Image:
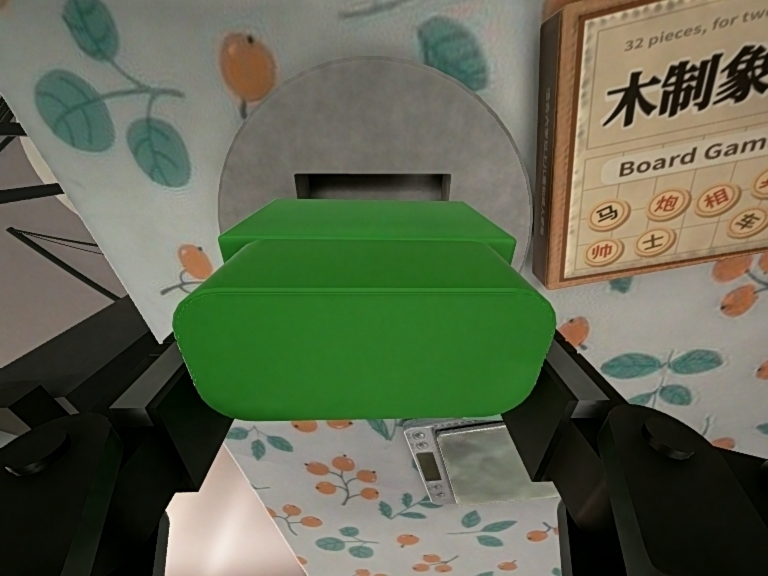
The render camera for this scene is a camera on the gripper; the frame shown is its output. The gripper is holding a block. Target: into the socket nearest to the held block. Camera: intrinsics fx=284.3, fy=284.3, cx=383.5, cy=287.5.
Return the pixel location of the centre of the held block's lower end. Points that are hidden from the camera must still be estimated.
[370, 285]
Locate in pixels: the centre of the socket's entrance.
[373, 249]
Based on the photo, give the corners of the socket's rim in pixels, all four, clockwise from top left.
[293, 173], [451, 173], [437, 310], [312, 308]
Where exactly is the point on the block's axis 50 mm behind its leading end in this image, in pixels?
[370, 391]
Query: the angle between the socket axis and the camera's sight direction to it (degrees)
20.1 degrees
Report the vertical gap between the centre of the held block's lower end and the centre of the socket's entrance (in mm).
30 mm
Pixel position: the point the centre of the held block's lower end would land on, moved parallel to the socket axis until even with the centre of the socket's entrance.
[375, 256]
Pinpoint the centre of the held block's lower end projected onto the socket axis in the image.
[368, 276]
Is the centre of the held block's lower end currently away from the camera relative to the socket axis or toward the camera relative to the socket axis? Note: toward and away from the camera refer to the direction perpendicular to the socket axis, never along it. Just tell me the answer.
away
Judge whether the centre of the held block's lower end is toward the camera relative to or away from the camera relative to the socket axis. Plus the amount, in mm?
away, 4 mm
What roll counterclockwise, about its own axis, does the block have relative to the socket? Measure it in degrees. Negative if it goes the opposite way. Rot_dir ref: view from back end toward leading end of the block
-1.4
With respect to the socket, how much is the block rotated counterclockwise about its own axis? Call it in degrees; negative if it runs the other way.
-1.4
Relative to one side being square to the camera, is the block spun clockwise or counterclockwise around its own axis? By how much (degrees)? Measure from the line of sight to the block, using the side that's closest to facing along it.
counterclockwise, 0.2 degrees
